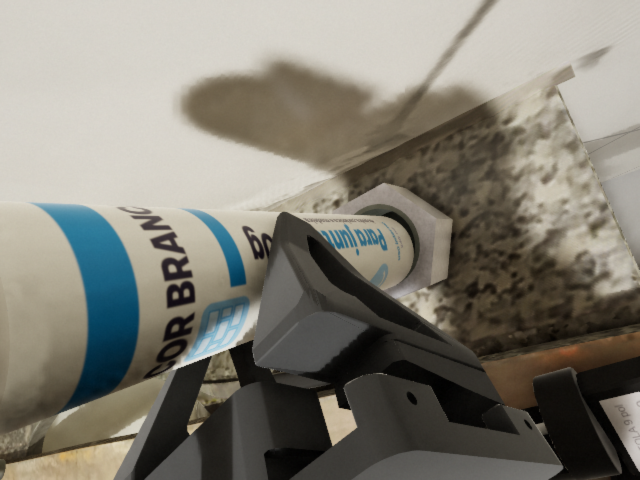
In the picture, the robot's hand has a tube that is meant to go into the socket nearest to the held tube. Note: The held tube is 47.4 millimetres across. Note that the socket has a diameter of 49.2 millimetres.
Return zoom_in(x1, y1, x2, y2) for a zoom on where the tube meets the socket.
zoom_in(200, 120, 520, 440)
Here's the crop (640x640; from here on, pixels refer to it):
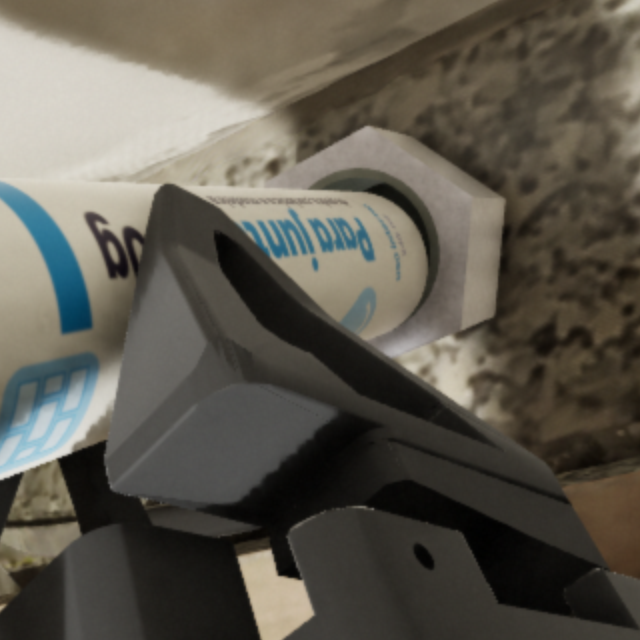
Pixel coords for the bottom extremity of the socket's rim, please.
(365, 326)
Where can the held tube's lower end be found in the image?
(355, 265)
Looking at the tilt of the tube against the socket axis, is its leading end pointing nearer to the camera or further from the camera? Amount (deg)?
0 deg
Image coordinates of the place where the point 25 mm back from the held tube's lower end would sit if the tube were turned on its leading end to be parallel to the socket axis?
(324, 269)
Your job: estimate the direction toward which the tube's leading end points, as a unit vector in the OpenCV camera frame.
[0.49, -0.03, 0.87]
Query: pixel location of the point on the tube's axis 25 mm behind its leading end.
(324, 270)
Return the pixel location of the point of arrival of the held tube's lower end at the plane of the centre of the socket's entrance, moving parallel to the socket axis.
(360, 264)
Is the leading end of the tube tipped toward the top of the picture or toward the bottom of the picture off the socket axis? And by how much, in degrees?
1 deg up
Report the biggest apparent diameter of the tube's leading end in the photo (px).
146
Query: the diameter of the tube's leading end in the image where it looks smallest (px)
136
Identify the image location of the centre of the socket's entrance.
(356, 252)
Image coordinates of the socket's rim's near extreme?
(429, 243)
